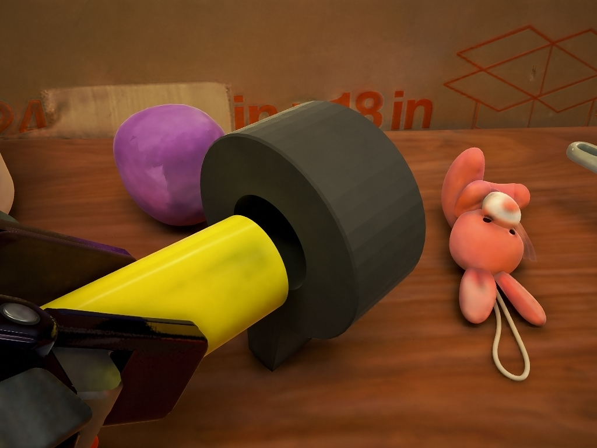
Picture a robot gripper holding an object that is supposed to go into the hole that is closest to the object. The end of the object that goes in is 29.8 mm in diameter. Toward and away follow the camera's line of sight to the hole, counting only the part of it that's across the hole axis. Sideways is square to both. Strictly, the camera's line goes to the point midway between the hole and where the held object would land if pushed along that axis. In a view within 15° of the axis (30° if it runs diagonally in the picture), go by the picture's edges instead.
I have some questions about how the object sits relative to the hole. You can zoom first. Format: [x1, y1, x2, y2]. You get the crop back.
[90, 150, 320, 380]
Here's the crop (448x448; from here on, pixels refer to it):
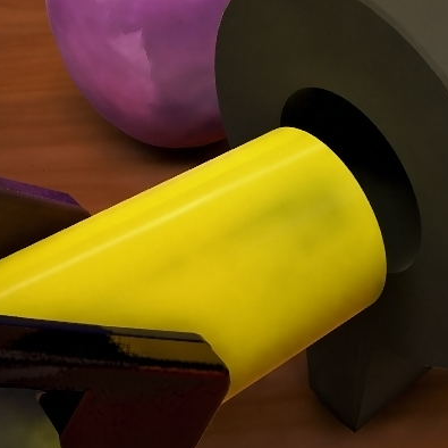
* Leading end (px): [321, 217]
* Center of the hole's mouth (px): [346, 182]
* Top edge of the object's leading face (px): [272, 131]
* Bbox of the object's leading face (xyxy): [261, 125, 388, 305]
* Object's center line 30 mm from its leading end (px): [142, 317]
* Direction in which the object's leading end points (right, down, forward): [0.72, -0.39, 0.57]
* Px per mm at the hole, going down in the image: 6.7
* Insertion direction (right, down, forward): [0.70, -0.44, 0.57]
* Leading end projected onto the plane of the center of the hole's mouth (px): [346, 201]
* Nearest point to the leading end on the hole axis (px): [320, 199]
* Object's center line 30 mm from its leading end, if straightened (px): [147, 328]
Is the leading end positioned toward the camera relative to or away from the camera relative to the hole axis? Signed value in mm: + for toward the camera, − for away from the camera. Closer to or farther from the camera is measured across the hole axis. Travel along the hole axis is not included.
-3
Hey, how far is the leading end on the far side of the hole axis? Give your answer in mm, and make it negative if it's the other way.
3
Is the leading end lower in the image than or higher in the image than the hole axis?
Lower
